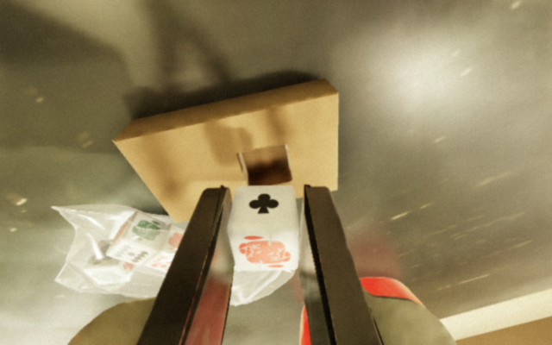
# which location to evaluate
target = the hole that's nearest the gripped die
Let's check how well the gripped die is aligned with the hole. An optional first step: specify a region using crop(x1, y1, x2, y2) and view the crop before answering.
crop(180, 100, 340, 260)
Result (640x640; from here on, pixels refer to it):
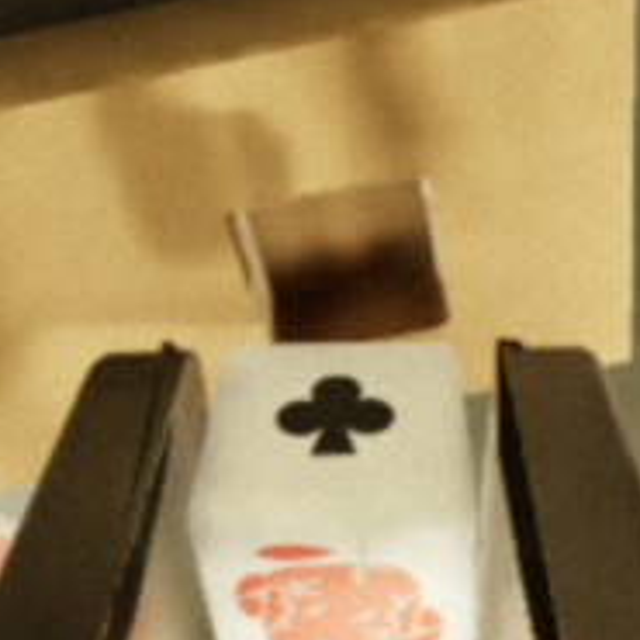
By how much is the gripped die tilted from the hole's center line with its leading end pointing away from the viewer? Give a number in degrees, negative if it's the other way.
5.0
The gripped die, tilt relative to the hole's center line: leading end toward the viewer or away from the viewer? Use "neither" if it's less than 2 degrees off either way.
away
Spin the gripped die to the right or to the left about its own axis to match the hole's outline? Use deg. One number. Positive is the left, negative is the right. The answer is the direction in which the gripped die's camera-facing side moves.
7.8
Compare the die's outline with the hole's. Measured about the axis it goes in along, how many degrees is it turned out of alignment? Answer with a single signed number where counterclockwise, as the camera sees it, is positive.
-7.8 degrees
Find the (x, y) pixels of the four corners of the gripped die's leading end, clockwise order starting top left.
(222, 338), (456, 330), (455, 497), (252, 503)
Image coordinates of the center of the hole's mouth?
(344, 272)
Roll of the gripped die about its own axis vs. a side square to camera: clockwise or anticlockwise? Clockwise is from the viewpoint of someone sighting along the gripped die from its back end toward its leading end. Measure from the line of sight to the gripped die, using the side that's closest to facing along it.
anticlockwise
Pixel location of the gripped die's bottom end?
(347, 423)
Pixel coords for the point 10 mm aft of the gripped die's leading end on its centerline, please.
(340, 531)
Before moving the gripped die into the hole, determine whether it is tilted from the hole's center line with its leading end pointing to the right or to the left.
right
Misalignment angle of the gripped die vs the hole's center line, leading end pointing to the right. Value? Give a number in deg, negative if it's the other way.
6.3
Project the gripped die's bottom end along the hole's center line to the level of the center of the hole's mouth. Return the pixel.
(331, 276)
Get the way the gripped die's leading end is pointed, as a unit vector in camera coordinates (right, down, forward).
[0.00, -0.56, 0.83]
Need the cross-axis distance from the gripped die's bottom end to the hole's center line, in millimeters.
1
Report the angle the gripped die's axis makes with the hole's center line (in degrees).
8.0
